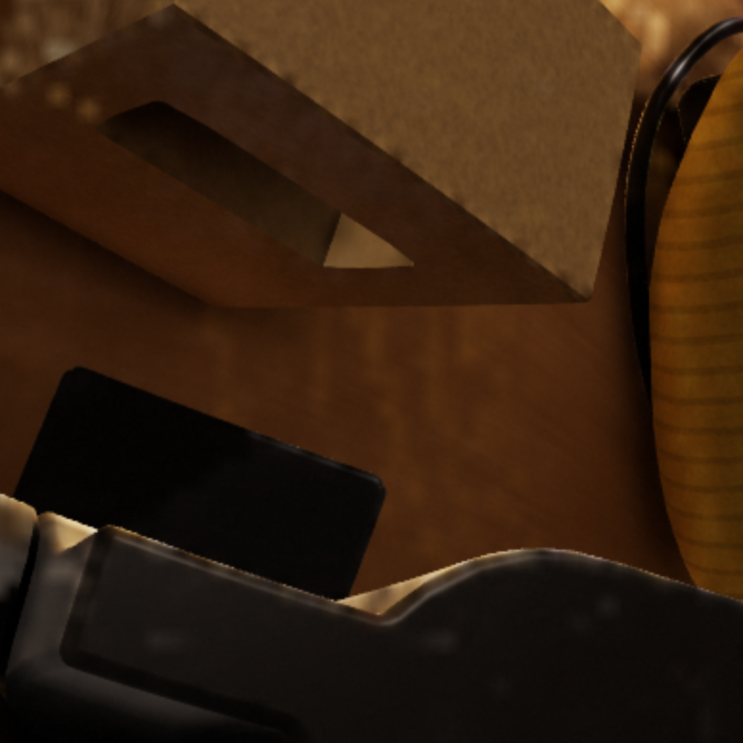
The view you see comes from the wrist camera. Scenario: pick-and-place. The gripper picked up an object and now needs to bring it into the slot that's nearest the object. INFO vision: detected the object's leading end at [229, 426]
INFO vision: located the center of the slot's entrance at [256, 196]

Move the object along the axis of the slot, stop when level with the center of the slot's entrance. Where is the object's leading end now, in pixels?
[306, 212]

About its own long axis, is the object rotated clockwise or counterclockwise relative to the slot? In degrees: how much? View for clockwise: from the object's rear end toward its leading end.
counterclockwise, 38°

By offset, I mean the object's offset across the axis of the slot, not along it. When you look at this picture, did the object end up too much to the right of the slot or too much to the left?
right

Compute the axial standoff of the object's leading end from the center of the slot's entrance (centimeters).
3.21 cm

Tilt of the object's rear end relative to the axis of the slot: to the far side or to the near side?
far side

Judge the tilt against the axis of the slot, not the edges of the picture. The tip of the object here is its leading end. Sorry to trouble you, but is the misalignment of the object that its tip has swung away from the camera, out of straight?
No

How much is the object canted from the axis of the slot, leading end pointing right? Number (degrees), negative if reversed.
1
